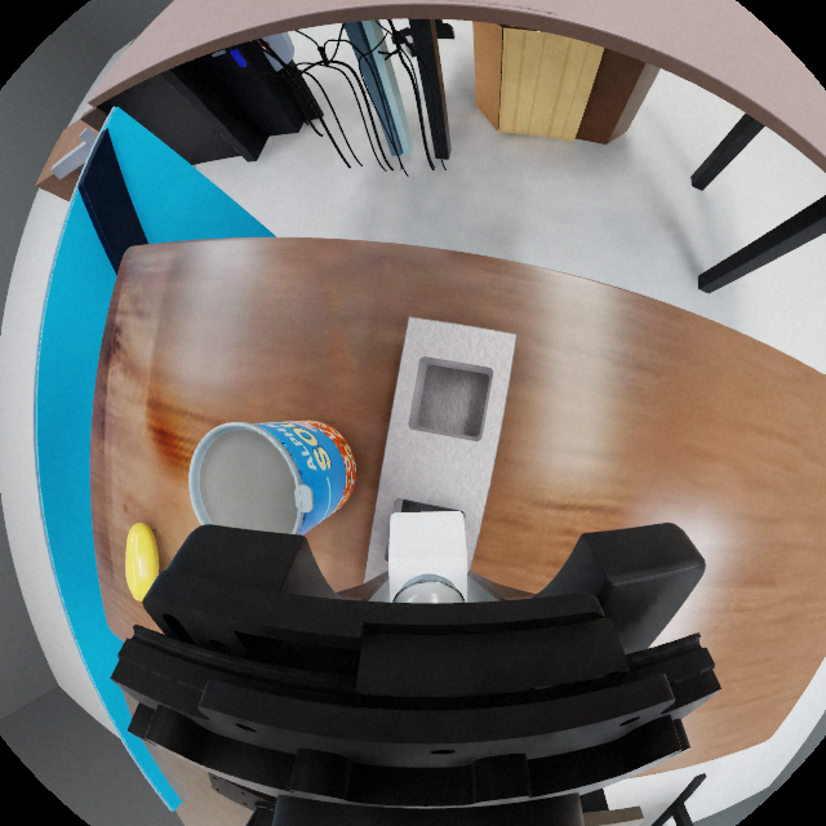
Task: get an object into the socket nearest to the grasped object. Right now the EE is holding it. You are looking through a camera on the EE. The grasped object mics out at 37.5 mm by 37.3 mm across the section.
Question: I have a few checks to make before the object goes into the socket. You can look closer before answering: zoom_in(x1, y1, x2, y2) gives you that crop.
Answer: zoom_in(340, 440, 540, 640)
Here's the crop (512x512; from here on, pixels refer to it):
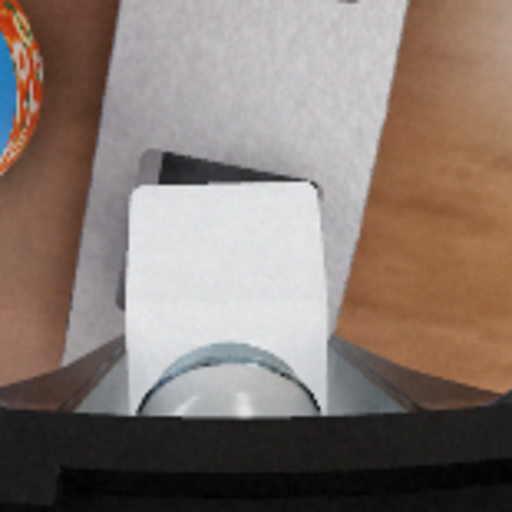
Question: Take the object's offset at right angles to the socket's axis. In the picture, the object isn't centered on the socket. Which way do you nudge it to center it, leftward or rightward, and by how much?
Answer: Leftward, 2.8 mm
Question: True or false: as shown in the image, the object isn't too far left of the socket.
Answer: True
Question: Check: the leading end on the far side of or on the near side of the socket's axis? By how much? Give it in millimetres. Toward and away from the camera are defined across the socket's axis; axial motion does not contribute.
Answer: far side, 1.3 mm
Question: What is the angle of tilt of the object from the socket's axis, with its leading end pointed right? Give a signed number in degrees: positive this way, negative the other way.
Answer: -7
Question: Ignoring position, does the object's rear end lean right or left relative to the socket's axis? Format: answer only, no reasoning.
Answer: right
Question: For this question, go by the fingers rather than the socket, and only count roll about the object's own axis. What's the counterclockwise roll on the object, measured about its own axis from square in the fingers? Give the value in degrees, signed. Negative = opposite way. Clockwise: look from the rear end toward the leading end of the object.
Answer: 2
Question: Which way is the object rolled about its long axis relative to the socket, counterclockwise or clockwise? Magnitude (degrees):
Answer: counterclockwise, 12°
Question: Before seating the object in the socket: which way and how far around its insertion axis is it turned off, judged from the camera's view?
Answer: counterclockwise 12°
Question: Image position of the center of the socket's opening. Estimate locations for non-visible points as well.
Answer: (216, 250)
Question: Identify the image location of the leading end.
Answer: (225, 266)
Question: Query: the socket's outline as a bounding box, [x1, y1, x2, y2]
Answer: [113, 146, 326, 348]
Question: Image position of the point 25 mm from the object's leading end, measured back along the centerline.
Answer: (226, 317)
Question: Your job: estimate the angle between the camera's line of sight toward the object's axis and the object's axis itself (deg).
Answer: 23°
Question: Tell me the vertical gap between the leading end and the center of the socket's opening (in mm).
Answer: 3.5 mm
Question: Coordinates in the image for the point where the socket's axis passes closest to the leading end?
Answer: (214, 256)
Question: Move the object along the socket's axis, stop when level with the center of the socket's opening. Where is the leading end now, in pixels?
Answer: (227, 260)
